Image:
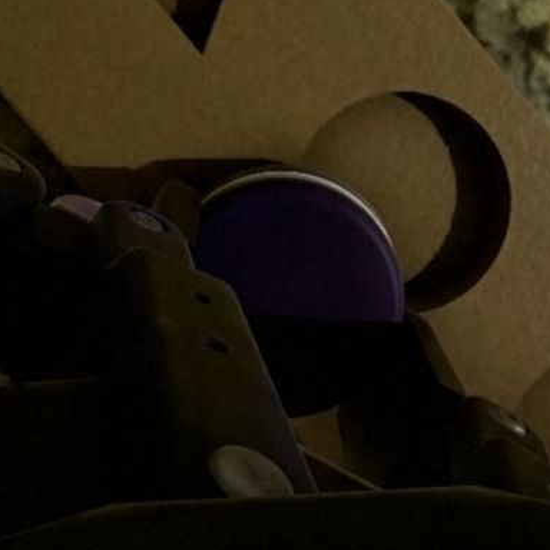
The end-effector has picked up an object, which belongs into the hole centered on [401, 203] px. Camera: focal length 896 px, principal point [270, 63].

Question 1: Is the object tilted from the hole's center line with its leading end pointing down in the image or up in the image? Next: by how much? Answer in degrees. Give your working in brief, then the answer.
Leading end at [281, 275]
10 mm back along its center line: [281, 295]
If it were straight, that would be at [285, 290]
The difference has a component of 5.3 px down in the image
At about 6.04 px/mm, that's 5.3 / 6.04 = 0.9 mm
Its back end leans asin(0.9 / 10) = 5° that way, so its leading end points up in the image
Answer: 5 degrees up
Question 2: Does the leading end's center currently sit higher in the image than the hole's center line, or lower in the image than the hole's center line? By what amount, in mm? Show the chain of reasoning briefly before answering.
Leading end at [281, 275], hole at [401, 203]
Gap along the axis ≈ 3.5 mm
Pushed straight in, it lands at [279, 270]
Its miss has a component of 65.2 px down in the image
Scale that way ≈ 5.52 px/mm
Offset = 65.2 / 5.52 = 11.8 mm
Answer: 11.8 mm lower
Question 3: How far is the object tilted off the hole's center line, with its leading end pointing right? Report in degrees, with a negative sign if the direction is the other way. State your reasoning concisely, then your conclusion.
Leading end at [281, 275]
10 mm back along its center line: [281, 295]
If it were straight, that would be at [285, 290]
The difference has a component of 4.6 px left
At about 6.04 px/mm, that's 4.6 / 6.04 = 0.8 mm
Its back end leans asin(0.8 / 10) = 5° that way, so its leading end points right
Answer: 5
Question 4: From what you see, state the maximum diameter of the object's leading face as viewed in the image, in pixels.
227
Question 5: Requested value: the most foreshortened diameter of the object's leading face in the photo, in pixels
219
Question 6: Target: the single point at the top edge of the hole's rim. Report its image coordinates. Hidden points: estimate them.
[401, 91]
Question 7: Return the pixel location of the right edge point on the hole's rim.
[511, 202]
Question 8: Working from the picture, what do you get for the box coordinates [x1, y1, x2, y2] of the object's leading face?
[168, 163, 394, 383]
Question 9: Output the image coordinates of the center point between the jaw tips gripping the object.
[269, 297]
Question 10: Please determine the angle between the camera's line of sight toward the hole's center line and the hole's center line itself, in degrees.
15
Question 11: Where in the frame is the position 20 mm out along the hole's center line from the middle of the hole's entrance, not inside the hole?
[427, 224]
